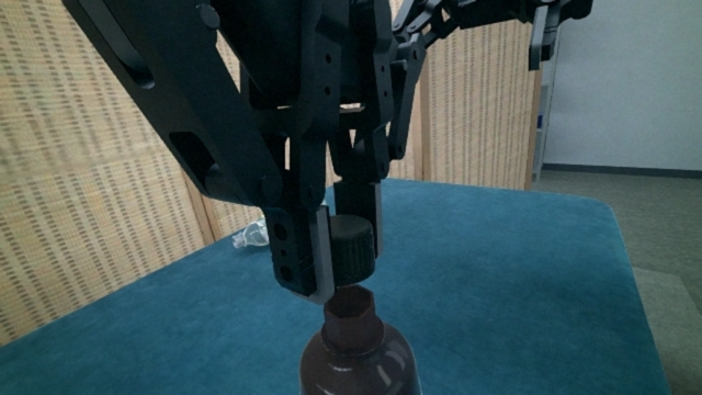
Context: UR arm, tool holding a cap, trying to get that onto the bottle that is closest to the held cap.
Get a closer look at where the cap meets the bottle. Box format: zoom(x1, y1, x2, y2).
zoom(290, 210, 450, 370)
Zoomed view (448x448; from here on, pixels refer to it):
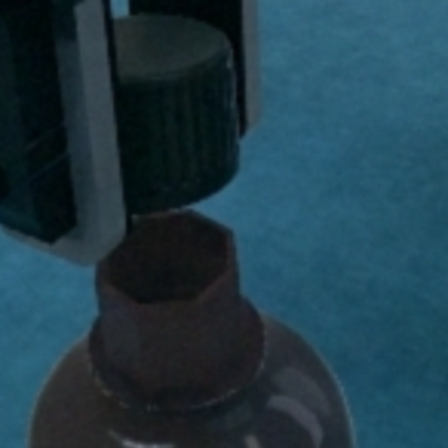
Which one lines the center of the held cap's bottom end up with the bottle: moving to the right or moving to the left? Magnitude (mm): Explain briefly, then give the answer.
Bottom at x=142, y=161, bottle at x=165, y=255
Gap along the axis ≈ 19.7 mm
Pushed straight on, it lands at x=155, y=262
Its miss has a component of 11.0 px to the left
Scale that way ≈ 6.01 px/mm
Offset = 11.0 / 6.01 = 1.8 mm
=> 1.8 mm right
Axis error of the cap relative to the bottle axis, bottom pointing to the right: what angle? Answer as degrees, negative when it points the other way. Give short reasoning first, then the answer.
Bottom at x=142, y=161
10 mm back along its center line: x=137, y=103
If it were straight, that would be at x=136, y=105
The difference has a component of 1.5 px to the right
At about 6.53 px/mm, that's 1.5 / 6.53 = 0.2 mm
Its rear end leans asin(0.2 / 10) = 1° that way, so its bottom points to the left
=> -1
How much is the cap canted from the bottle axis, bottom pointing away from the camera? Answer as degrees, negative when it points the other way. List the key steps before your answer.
Bottom at x=142, y=161
10 mm back along its center line: x=137, y=103
If it were straight, that would be at x=136, y=105
The difference has a component of 2.5 px further from the camera
At about 3.26 px/mm, that's 2.5 / 3.26 = 0.8 mm
Its rear end leans asin(0.8 / 10) = 5° that way, so its bottom points nearer to the camera
=> -5
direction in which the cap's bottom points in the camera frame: [0.08, 0.96, 0.27]
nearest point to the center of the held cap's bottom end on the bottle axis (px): x=153, y=154
